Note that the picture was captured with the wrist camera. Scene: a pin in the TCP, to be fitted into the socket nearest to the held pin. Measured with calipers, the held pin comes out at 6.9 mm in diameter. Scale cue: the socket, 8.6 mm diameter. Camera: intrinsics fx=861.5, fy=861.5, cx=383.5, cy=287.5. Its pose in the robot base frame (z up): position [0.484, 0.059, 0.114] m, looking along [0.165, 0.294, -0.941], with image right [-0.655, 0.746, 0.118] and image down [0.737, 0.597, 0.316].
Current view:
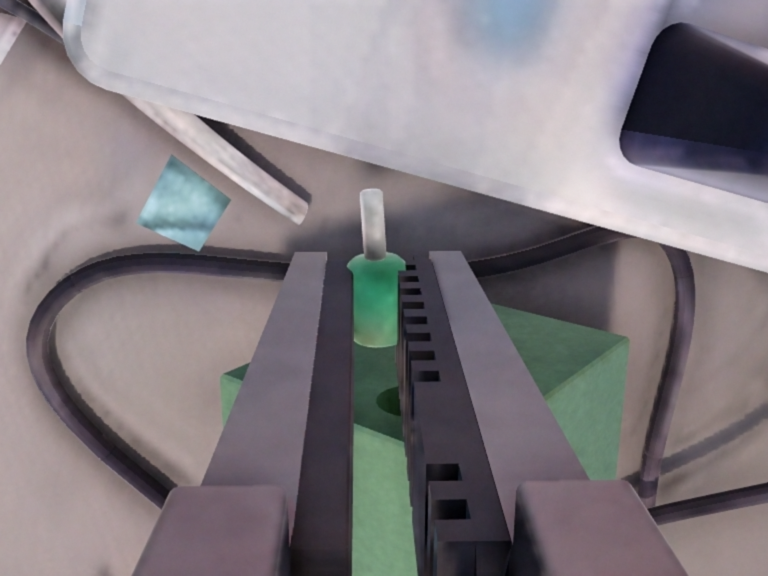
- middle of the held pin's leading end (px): (380, 337)
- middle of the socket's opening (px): (412, 400)
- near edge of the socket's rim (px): (412, 417)
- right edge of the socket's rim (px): (448, 401)
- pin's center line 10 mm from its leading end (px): (375, 250)
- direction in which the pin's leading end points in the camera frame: [0.06, 0.95, 0.32]
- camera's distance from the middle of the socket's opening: 10.4 cm
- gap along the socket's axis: 9.9 mm
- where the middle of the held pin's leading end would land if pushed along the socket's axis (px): (380, 418)

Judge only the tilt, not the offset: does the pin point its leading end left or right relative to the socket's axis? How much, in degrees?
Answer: right, 4°

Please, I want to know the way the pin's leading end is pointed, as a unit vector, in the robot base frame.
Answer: [0.71, 0.70, 0.01]

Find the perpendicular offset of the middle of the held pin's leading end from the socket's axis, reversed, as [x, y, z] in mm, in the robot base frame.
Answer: [-2.8, 3.2, -4.0]

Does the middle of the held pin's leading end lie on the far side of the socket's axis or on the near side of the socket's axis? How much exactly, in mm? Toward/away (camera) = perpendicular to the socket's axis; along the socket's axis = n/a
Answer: near side, 4.6 mm

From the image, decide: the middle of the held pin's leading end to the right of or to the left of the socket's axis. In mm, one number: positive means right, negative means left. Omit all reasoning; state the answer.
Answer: -3.7
